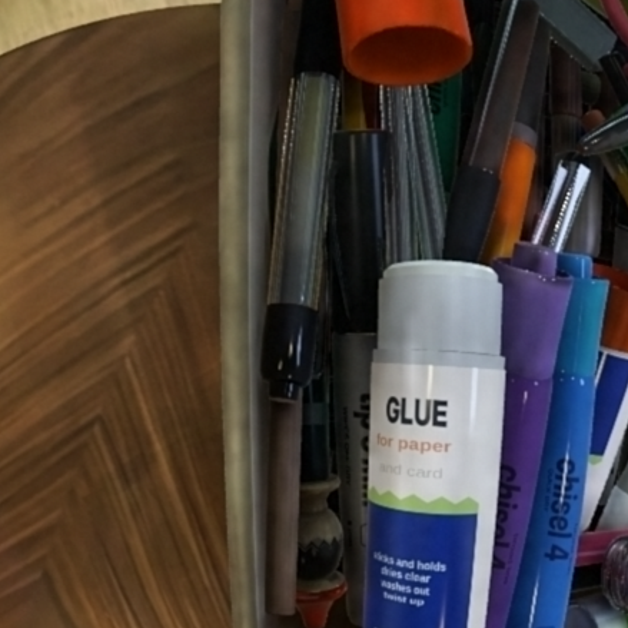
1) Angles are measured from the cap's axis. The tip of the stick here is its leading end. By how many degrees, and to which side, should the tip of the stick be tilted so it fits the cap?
6° to the left
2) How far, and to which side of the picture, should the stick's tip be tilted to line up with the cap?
6° to the left
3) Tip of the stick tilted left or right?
Right
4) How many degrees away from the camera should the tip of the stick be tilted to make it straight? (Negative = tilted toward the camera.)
7°
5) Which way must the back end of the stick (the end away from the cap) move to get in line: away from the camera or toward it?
Toward it
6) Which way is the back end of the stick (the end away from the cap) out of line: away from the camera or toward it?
Away from the camera
